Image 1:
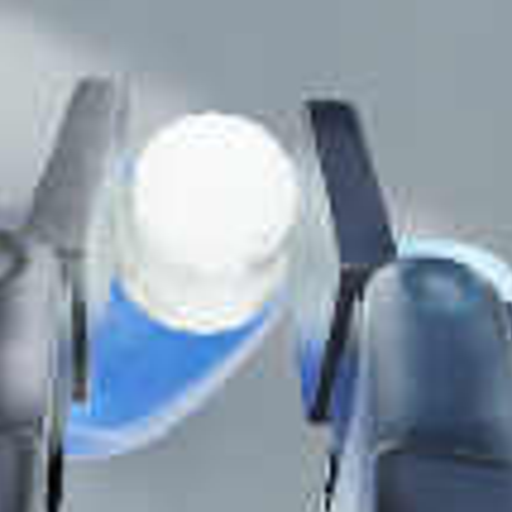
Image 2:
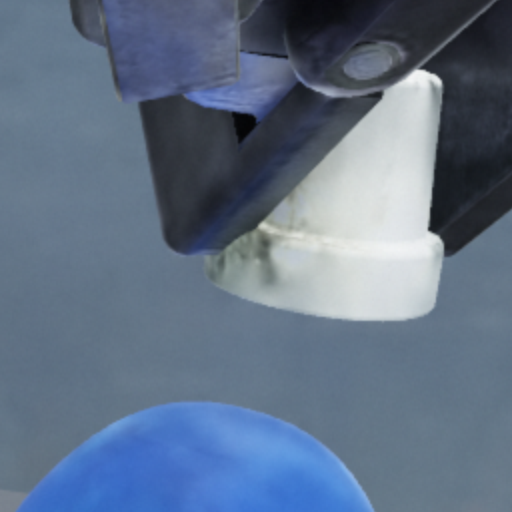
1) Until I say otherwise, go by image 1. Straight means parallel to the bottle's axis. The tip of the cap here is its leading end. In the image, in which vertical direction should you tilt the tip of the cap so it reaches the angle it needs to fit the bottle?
Up
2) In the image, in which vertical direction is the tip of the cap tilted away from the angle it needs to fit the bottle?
Down
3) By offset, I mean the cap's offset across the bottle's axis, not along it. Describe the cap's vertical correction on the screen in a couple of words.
Move it down
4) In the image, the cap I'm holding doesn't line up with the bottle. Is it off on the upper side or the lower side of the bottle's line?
upper
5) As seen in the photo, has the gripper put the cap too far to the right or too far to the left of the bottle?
It has put it too far to the right.
